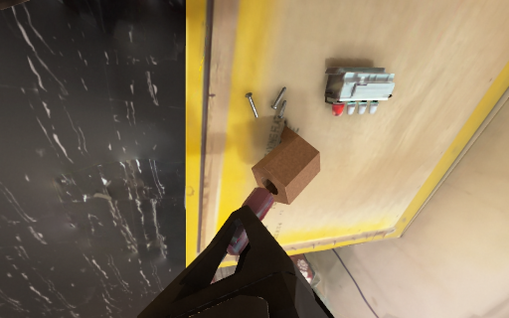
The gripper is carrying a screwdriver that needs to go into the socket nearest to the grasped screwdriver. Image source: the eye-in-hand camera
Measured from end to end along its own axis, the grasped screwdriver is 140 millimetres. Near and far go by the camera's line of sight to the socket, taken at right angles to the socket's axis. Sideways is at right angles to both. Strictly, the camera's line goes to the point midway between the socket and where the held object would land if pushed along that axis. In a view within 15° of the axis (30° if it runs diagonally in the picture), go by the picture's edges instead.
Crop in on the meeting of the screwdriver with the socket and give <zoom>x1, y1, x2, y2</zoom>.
<zoom>180, 150, 280, 250</zoom>
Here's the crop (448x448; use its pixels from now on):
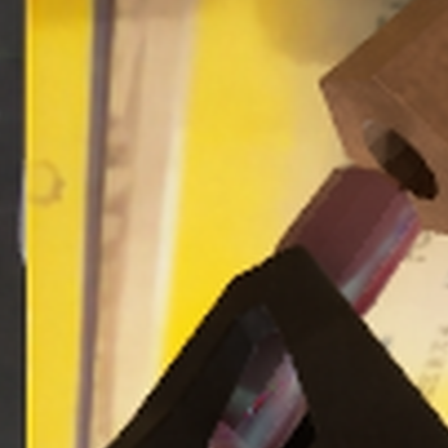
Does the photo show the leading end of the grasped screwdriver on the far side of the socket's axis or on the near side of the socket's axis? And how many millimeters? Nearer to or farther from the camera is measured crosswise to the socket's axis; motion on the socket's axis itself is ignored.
Unclear from this view: somewhere between 11.0 mm to the near side and 0.0 mm. A closer look or another angle would help.
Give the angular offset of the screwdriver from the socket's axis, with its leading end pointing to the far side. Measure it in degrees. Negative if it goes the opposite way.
+9.6
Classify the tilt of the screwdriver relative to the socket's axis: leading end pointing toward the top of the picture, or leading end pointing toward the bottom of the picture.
Up
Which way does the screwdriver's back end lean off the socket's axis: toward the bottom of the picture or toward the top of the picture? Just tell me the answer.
Down
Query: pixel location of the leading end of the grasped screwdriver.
(384, 189)
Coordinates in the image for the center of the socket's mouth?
(399, 160)
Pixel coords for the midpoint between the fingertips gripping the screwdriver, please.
(306, 311)
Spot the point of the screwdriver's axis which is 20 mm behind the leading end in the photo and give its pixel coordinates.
(329, 268)
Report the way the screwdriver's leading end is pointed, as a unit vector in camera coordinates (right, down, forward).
[0.54, -0.61, 0.57]
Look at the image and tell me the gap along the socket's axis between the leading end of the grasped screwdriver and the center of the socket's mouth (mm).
9.4
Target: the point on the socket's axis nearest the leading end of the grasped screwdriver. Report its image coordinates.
(368, 190)
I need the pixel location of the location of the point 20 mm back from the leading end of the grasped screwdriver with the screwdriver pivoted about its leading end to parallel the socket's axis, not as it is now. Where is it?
(312, 260)
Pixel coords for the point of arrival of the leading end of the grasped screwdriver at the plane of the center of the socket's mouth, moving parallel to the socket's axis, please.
(416, 158)
